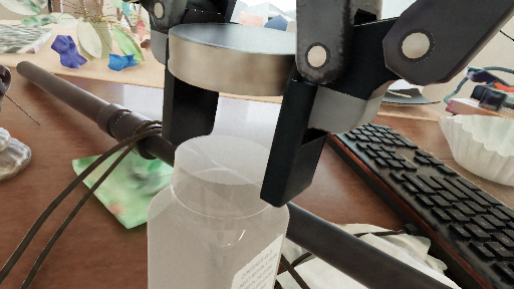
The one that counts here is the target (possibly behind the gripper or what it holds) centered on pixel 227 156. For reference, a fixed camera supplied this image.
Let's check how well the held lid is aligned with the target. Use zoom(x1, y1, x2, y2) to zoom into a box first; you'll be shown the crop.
zoom(140, 20, 390, 270)
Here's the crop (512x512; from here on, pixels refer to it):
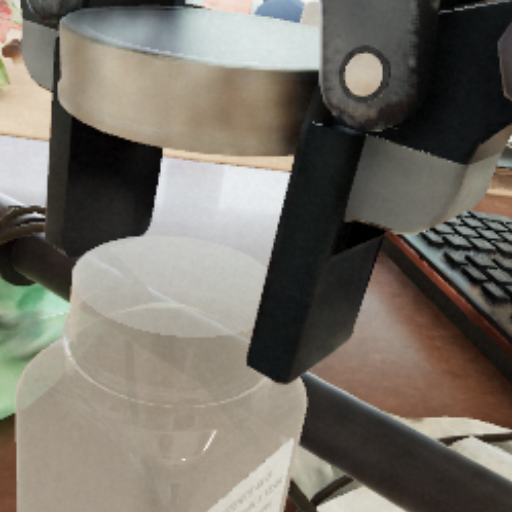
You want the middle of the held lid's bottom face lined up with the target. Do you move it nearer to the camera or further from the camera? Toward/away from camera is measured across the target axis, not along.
Further
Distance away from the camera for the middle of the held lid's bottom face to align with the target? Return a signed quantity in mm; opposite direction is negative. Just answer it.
1
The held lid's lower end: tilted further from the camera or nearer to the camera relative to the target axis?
Further
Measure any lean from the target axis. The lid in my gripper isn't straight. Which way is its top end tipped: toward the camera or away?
Toward the camera.
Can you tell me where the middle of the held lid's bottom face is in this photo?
[214, 105]
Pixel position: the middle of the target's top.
[180, 278]
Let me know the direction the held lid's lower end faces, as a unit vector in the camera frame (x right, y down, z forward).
[-0.11, 0.87, 0.48]
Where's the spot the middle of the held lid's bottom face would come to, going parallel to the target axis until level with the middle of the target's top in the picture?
[189, 283]
